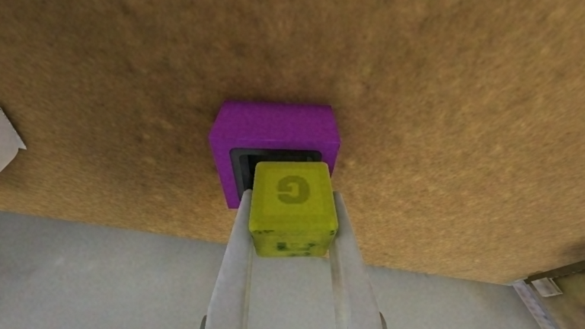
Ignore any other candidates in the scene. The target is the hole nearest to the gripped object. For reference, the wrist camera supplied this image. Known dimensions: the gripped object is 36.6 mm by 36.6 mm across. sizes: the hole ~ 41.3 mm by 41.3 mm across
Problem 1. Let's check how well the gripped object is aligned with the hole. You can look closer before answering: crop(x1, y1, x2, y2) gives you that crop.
crop(170, 100, 390, 320)
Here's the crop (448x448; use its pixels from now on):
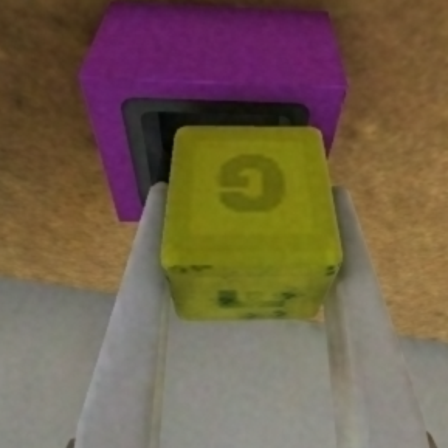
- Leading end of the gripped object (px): (246, 165)
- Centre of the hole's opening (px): (216, 163)
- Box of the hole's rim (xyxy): [138, 110, 292, 205]
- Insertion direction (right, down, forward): [-0.01, -0.71, 0.71]
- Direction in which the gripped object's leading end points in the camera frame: [-0.02, -0.76, 0.65]
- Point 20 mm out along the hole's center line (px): (212, 219)
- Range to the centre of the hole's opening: 13.2 cm
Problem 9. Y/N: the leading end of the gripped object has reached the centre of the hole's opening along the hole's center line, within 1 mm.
No
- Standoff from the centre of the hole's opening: 0.0077 m
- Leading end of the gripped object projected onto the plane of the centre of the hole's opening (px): (246, 145)
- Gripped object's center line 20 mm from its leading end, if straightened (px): (247, 227)
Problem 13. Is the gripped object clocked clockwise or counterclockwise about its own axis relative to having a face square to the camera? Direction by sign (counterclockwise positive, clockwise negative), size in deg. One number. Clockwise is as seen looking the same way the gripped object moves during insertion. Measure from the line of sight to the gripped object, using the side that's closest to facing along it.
-3
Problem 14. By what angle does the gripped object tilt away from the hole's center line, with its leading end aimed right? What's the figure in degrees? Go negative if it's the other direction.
-1
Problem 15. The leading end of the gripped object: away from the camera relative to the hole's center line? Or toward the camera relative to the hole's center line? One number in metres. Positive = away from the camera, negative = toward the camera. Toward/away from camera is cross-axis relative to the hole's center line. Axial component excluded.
-0.0085
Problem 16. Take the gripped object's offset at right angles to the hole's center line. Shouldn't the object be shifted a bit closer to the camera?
No
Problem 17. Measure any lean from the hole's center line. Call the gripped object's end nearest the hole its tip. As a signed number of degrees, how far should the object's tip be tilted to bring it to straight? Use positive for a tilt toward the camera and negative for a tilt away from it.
-5°
